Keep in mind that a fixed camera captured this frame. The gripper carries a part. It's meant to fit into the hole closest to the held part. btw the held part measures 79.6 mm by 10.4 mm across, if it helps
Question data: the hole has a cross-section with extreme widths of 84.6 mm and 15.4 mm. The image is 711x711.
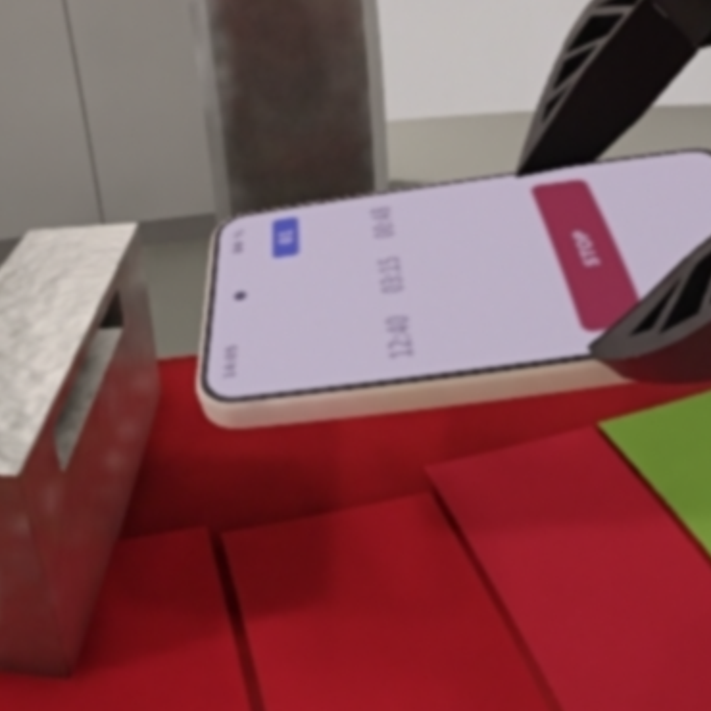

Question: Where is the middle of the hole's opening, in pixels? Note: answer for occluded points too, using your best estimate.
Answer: (93, 369)
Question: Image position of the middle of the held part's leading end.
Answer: (207, 314)
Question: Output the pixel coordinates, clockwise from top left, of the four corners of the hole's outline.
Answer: (117, 285), (124, 325), (62, 476), (52, 429)
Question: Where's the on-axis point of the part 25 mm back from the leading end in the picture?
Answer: (293, 302)
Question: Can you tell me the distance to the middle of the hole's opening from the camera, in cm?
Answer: 24.6 cm
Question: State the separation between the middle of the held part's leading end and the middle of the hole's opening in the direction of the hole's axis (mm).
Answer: 36 mm
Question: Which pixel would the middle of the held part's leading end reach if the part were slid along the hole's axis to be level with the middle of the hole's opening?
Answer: (87, 318)
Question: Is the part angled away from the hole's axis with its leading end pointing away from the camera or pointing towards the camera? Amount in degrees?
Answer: away, 6 degrees
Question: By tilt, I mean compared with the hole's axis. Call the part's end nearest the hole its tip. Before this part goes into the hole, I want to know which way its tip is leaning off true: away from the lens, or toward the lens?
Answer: Away from the lens
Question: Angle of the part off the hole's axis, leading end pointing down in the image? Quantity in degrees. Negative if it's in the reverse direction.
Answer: 6
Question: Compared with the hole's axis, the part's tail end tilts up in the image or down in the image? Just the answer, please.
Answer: up
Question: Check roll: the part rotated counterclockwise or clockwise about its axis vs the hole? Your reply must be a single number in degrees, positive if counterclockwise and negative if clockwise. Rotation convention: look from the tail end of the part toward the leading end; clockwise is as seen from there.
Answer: 16
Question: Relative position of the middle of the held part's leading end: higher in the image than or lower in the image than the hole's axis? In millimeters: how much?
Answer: higher, 15 mm
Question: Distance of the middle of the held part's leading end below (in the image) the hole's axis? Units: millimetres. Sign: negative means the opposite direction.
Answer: -15
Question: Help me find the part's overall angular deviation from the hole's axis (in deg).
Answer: 8 degrees
